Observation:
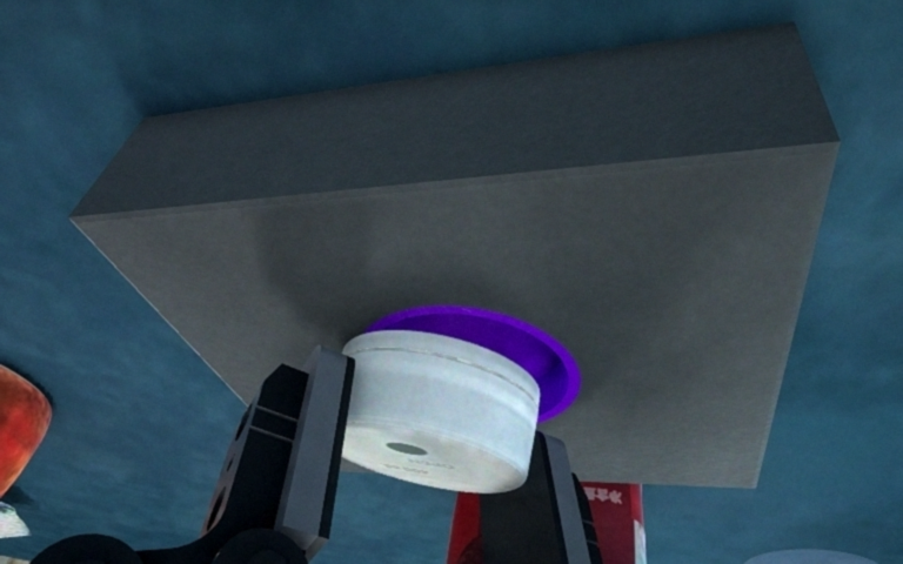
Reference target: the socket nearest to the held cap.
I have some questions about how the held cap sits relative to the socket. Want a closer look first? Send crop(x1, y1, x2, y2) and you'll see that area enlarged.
crop(180, 90, 610, 520)
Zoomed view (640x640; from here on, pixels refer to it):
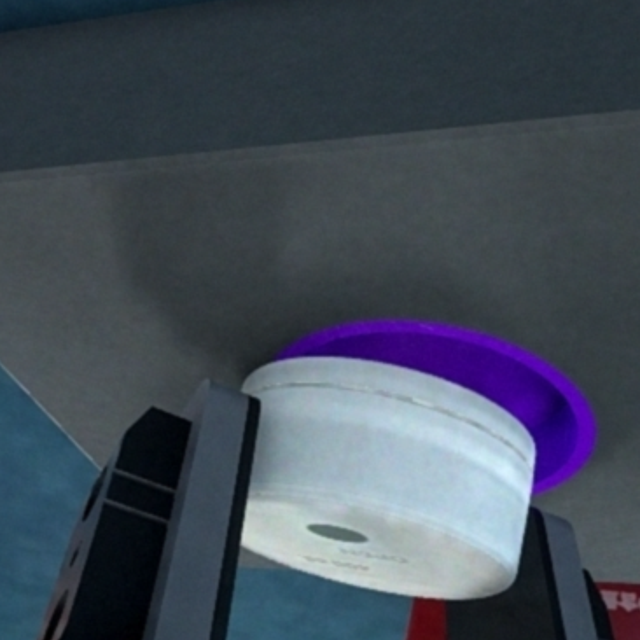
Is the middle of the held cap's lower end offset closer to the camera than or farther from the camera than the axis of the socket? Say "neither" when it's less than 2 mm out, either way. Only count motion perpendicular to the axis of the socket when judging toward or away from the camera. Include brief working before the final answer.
Leading end at [387, 425], socket at [425, 424]
Gap along the axis ≈ 3.7 mm
Pushed straight in, it lands at [391, 402]
Its miss has a component of 15.4 px closer to the camera
Scale that way ≈ 3.78 px/mm
Offset = 15.4 / 3.78 = 4.1 mm
Answer: Closer
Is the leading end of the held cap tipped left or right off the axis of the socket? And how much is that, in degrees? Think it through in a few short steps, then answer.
Leading end at [387, 425]
10 mm back along its center line: [370, 496]
If it were straight, that would be at [374, 491]
The difference has a component of 3.6 px left
At about 7.71 px/mm, that's 3.6 / 7.71 = 0.5 mm
Its back end leans asin(0.5 / 10) = 3° that way, so its leading end points right
Answer: Right, 3°
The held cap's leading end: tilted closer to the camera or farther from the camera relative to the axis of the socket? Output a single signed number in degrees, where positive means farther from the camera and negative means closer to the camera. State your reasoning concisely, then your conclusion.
If it were straight, the held cap would be seen about 59° from end-on
It's seen about 69° from end-on
Its back end leans 69 - 59 = 10° farther from the camera, so its leading end points closer to the camera
Answer: -10
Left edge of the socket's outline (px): [277, 397]
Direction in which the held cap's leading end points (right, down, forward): [0.21, -0.85, 0.49]
